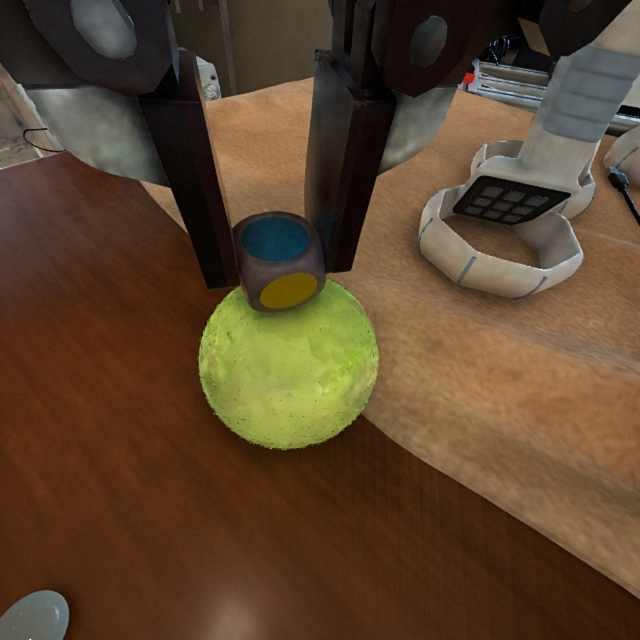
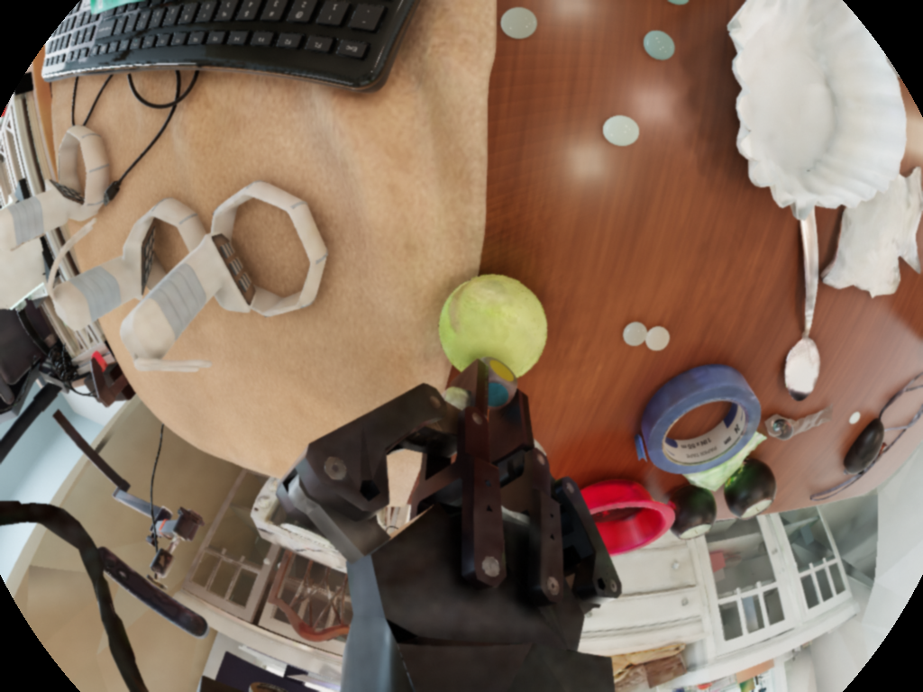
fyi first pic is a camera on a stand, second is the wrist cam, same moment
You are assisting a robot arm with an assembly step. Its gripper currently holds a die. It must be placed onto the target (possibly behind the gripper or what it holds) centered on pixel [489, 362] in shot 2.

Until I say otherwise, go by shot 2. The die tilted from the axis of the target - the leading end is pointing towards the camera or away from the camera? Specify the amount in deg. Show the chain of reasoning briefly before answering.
If it were straight, the die would be seen about 39° from end-on
It's seen about 34° from end-on
Its tail end leans 39 - 34 = 5° towards the camera, so its leading end points away from the camera
Final answer: away, 5 deg
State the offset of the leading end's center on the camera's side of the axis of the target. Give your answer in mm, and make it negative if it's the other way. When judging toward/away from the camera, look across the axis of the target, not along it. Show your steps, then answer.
Shot 2: leading end at [489, 372], target at [489, 362]
Shot 1: leading end at [278, 285], target at [291, 299]
Let g be the gap along the axis, d the offset away from shot 2's camera, and s the offset to the right in shot 2
s ≈ 0.5 mm
In shot 2 it looks 5.6 mm out along the axis: 0.61 g + 0.79 d = 5.6
In shot 1 it looks -3.9 mm across the axis (right is positive): -0.78 d - 0.63 s = -3.9
Solving: g = 3.2 mm, d = 4.6 mm
Final answer: -4.6
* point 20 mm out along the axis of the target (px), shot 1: [292, 243]
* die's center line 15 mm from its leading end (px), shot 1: [276, 248]
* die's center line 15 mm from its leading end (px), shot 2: [490, 389]
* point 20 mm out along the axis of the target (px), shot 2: [487, 387]
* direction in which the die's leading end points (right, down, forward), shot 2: [0.02, -0.50, 0.87]
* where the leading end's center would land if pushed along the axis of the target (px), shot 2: [489, 369]
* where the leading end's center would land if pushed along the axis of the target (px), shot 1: [278, 292]
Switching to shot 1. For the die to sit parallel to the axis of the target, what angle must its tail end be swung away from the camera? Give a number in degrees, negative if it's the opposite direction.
8
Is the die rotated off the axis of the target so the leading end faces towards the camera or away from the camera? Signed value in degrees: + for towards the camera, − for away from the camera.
-8
